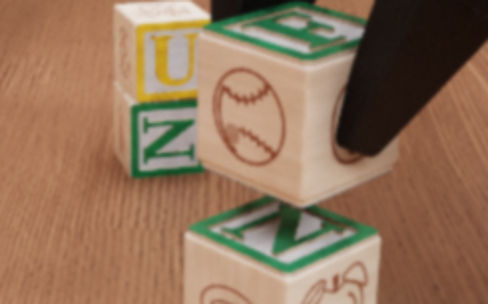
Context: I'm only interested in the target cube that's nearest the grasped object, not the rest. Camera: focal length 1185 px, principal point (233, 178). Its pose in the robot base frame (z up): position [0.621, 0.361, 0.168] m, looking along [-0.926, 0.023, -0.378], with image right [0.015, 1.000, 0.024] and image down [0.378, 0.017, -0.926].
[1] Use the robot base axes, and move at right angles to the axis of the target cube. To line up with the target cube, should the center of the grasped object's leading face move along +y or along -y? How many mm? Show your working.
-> Move right ≈ -2.2 mm, along [0.08, 1.00, 0.00]
Move farther from the camera ≈ -2.9 mm, along [-1.00, 0.08, 0.00]
y: -2.2 × 1.0 + -2.9 × 0.08 = -2.4 mm
Answer: -y, 2.4 mm
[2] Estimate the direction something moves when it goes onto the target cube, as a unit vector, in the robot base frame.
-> [0.00, 0.00, -1.00]
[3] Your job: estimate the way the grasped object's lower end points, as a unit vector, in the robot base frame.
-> [-0.03, 0.01, -1.00]
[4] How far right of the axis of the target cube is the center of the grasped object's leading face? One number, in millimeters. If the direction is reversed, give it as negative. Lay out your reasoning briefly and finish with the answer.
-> Lower end at (296, 167), target cube at (283, 228)
Gap along the axis ≈ 12.7 mm
Pushed straight on, it lands at (294, 223)
Its miss has a component of 10.7 px right
Scale that way ≈ 4.8 px/mm
Offset = 10.7 / 4.8 = 2.2 mm
Answer: 2.2
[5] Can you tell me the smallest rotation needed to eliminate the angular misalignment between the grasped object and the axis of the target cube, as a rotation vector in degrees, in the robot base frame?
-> [0, -2, 0]
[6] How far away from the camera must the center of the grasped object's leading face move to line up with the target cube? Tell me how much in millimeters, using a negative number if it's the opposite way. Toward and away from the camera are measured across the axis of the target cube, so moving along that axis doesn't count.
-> -2.9
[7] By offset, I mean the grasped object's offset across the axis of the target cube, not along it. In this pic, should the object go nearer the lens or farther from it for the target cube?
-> Nearer
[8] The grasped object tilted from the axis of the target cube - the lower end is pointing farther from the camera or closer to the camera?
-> farther
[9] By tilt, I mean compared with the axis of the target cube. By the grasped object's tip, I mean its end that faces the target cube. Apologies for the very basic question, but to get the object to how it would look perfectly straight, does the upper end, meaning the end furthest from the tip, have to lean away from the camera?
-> Yes
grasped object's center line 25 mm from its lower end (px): (301, 50)
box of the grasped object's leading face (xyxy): [196, 130, 396, 209]
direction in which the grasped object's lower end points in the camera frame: [-0.02, 0.91, 0.40]
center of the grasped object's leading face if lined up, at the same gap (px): (285, 171)
